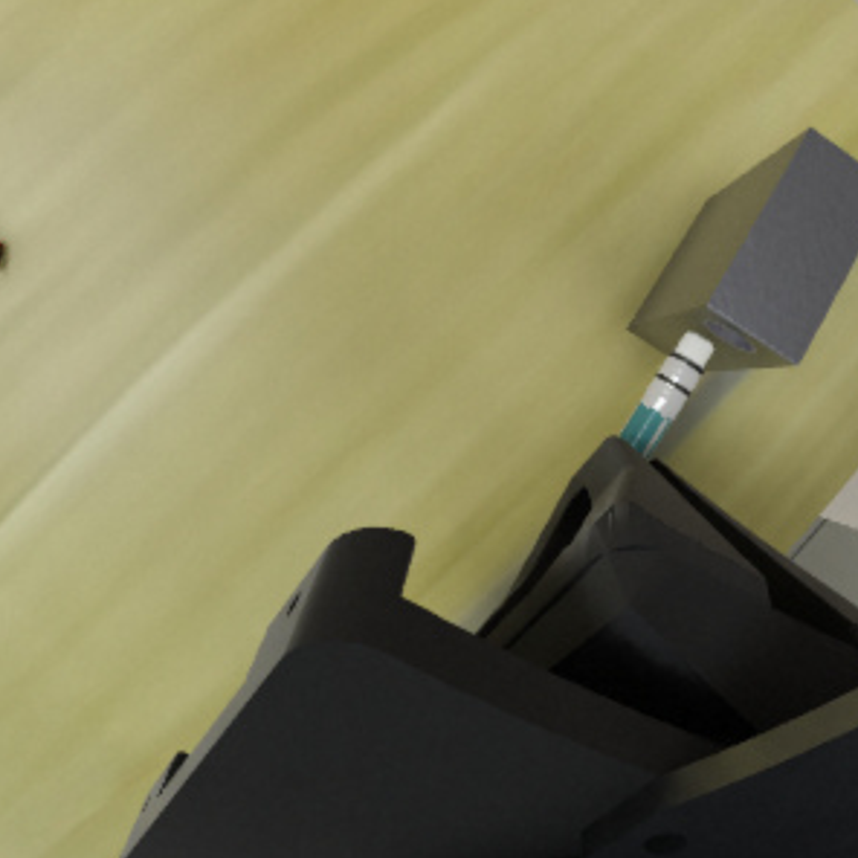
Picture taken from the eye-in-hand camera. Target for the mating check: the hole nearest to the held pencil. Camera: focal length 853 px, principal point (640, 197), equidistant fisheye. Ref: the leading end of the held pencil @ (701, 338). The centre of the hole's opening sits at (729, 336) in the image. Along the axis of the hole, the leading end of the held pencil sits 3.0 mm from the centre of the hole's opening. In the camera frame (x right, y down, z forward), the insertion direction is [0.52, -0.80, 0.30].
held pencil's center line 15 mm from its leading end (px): (662, 402)
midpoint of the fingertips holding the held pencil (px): (618, 472)
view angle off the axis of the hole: 77°
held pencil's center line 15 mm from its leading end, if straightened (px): (662, 402)
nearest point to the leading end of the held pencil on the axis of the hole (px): (722, 349)
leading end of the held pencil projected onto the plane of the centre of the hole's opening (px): (708, 326)
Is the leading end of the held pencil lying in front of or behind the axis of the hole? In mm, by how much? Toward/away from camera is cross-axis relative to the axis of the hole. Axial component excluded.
Unclear from this view: somewhere between 0.0 mm and 11.0 mm behind. I'd look again from closer, or from another side.
